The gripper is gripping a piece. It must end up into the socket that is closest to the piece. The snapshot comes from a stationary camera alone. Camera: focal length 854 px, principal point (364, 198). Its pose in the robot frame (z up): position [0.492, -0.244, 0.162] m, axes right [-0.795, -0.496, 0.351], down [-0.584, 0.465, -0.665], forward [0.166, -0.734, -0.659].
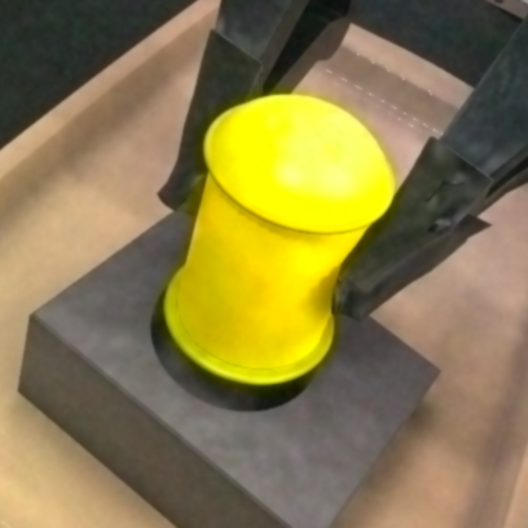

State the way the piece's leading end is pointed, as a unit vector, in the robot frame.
[-0.08, 0.02, -1.00]
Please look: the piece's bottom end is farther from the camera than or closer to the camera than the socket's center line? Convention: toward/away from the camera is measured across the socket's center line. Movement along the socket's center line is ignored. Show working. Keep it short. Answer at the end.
Leading end at (250, 314), socket at (238, 333)
Gap along the axis ≈ 4.5 mm
Pushed straight in, it lands at (244, 327)
Its miss has a component of 7.7 px farther from the camera
Scale that way ≈ 4.01 px/mm
Offset = 7.7 / 4.01 = 1.9 mm
Answer: farther
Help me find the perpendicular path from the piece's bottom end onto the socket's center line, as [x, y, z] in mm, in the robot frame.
[-0.1, 2.0, 0.0]
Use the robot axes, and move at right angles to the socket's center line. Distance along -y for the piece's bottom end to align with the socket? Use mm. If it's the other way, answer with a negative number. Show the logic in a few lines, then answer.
Move right ≈ -0.6 mm, along [-0.95, -0.31, 0.00]
Move farther from the camera ≈ -1.9 mm, along [0.31, -0.95, 0.00]
y: -0.6 × -0.31 + -1.9 × -0.95 = 2.0 mm
Answer: -2.0
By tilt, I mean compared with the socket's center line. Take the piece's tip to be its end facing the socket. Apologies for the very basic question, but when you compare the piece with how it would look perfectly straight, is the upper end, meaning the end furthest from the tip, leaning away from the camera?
Yes
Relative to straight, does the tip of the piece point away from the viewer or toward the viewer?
toward
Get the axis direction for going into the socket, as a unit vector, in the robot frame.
[0.00, 0.00, -1.00]
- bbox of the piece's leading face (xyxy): [163, 251, 332, 386]
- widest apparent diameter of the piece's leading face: 172 px
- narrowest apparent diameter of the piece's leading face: 131 px
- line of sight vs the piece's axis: 41°
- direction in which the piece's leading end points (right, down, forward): [-0.30, 0.72, 0.63]
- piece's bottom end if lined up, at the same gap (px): (244, 320)
